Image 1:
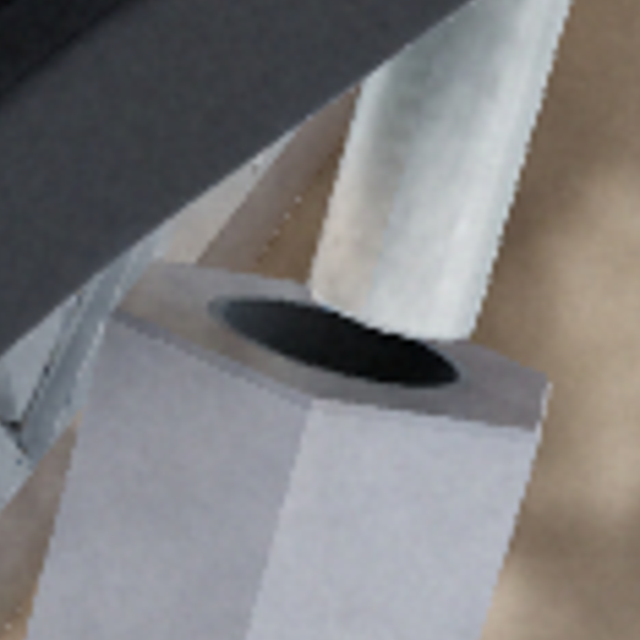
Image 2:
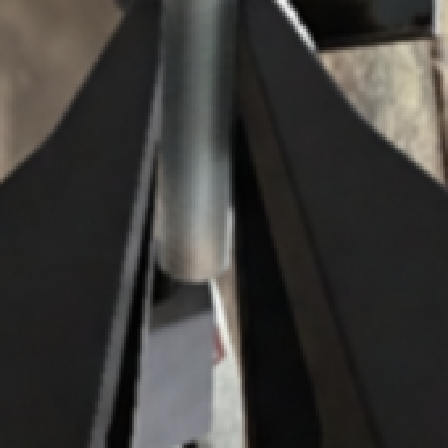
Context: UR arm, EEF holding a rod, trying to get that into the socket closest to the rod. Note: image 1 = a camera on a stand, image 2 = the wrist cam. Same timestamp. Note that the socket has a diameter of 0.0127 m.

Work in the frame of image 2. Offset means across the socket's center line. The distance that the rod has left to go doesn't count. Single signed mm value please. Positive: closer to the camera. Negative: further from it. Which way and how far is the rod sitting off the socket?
2

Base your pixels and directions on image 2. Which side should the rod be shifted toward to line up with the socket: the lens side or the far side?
the far side

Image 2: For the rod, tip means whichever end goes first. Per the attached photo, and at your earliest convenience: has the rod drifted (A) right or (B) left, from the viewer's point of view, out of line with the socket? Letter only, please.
A
